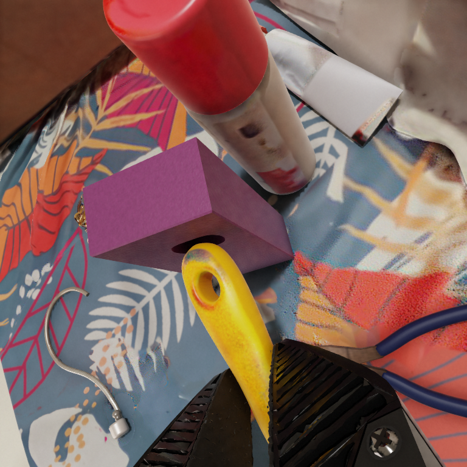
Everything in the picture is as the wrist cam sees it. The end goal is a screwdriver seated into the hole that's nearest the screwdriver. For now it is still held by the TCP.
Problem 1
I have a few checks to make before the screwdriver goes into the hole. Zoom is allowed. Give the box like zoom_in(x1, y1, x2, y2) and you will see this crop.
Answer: zoom_in(40, 80, 330, 370)
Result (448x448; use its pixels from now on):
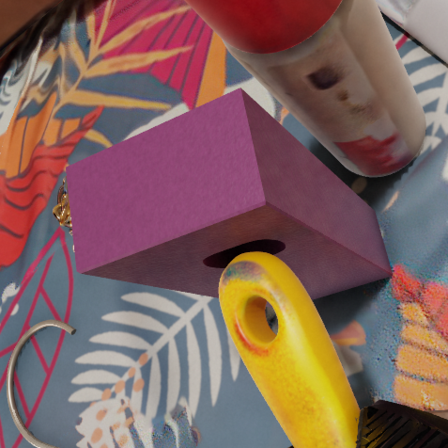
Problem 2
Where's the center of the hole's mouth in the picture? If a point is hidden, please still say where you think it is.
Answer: (244, 254)
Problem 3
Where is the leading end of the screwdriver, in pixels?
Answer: (239, 254)
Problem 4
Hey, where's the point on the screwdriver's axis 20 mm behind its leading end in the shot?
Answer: (279, 333)
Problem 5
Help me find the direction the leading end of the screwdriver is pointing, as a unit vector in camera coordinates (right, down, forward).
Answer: [-0.46, -0.85, 0.26]
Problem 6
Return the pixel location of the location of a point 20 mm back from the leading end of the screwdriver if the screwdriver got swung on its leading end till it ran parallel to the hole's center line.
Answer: (256, 341)
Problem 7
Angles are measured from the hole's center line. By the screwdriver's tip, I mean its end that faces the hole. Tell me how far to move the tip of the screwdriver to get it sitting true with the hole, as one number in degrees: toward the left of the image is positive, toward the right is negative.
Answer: -15°
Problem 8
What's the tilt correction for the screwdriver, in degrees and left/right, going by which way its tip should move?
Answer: 15° right
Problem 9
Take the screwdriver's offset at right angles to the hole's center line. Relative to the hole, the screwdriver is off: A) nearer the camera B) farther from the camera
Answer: A
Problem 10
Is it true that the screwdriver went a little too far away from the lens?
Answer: No
